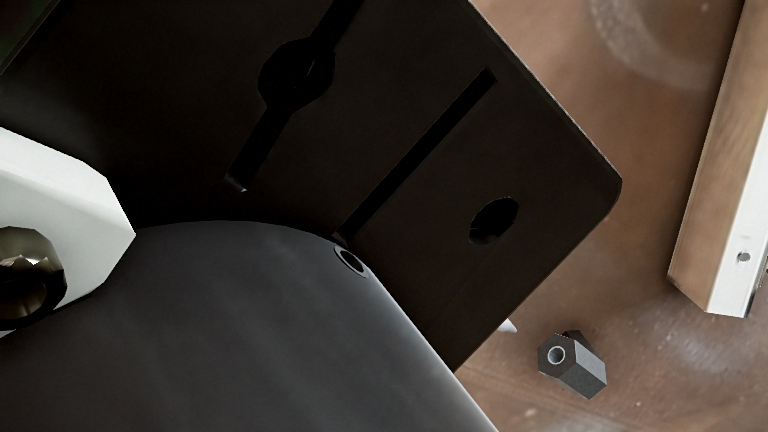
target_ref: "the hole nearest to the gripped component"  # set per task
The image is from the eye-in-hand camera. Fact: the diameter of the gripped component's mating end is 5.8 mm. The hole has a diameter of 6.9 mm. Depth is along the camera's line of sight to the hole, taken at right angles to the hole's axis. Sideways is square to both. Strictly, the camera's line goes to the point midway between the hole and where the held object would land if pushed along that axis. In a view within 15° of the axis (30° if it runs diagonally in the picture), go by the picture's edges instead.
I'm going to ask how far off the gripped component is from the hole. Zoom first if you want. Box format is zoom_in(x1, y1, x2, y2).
zoom_in(490, 300, 590, 400)
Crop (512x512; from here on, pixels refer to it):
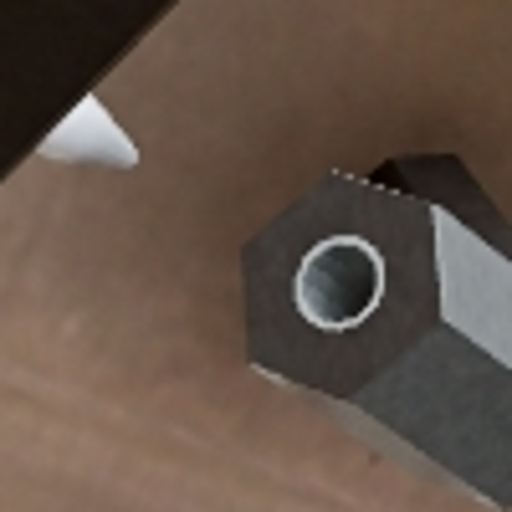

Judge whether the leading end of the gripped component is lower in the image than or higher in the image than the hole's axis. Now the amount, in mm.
2.0 mm lower

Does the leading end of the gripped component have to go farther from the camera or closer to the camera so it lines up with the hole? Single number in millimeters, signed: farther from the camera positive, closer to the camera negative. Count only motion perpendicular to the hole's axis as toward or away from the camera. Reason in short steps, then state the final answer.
Leading end at [125, 156], hole at [339, 282]
Gap along the axis ≈ 37.2 mm
Pushed straight in, it lands at [342, 315]
Its miss has a component of 21.7 px closer to the camera
Scale that way ≈ 10.69 px/mm
Offset = 21.7 / 10.69 = 2.0 mm
Final answer: 2.0

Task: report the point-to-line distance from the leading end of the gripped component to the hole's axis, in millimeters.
2.8

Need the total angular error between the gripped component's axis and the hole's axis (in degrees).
11
